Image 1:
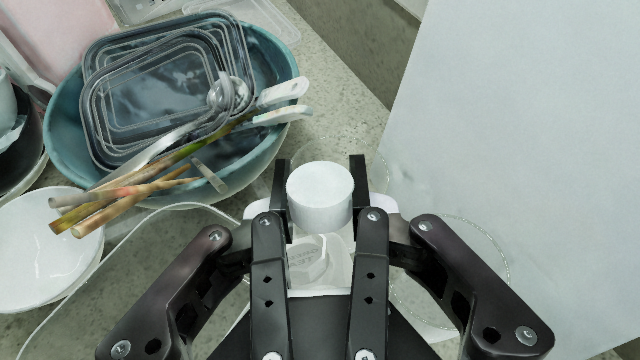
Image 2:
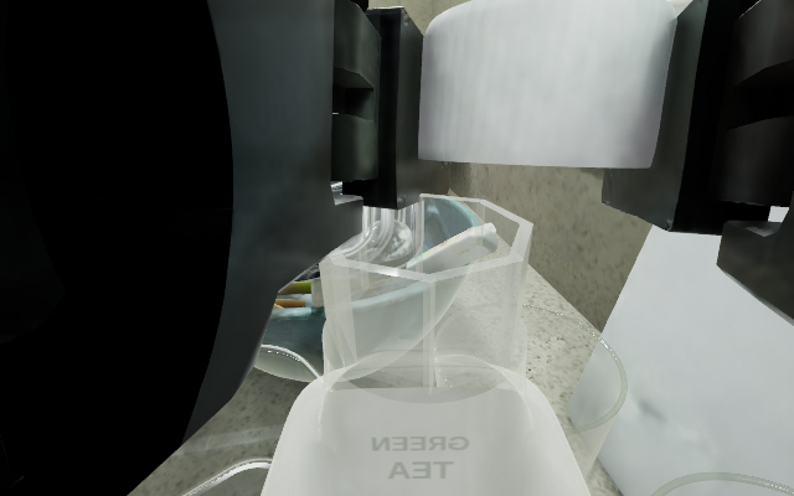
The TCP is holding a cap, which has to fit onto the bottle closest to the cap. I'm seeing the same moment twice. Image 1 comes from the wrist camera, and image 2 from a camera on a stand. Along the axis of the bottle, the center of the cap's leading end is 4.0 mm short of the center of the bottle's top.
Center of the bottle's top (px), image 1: (299, 246)
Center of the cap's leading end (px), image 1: (321, 208)
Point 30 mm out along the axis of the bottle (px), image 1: (292, 213)
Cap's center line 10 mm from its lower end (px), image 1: (320, 193)
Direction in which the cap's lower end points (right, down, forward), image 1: [0.05, 0.72, 0.69]
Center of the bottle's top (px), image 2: (423, 226)
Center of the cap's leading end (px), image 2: (524, 161)
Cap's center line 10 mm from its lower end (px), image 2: (533, 85)
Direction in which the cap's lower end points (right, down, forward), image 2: [-0.03, 0.97, 0.25]
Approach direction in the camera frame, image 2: [0.03, 0.90, 0.43]
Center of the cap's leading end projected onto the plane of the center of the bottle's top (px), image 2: (521, 189)
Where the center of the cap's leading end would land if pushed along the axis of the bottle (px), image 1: (322, 212)

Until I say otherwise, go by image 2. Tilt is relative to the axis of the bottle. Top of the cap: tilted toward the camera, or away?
Away

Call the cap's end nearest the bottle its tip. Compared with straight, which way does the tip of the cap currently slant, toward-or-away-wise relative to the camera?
Toward the camera

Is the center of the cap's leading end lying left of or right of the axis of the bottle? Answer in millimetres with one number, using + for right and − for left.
12.0

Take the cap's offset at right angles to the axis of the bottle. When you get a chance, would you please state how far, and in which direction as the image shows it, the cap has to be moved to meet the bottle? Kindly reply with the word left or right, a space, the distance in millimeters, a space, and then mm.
left 12.0 mm

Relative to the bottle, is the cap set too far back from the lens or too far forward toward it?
Too far back from the lens, 15.8 mm.

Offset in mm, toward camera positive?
-15.8 mm

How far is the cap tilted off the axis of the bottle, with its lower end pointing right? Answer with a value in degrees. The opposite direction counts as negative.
-1.0

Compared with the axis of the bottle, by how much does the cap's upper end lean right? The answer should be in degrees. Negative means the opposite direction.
1.0

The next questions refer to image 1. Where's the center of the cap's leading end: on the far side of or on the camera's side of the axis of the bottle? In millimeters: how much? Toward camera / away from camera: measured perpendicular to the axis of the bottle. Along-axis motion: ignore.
15.5 mm to the far side

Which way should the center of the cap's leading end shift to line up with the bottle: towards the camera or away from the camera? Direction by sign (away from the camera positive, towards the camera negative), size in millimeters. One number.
-15.5
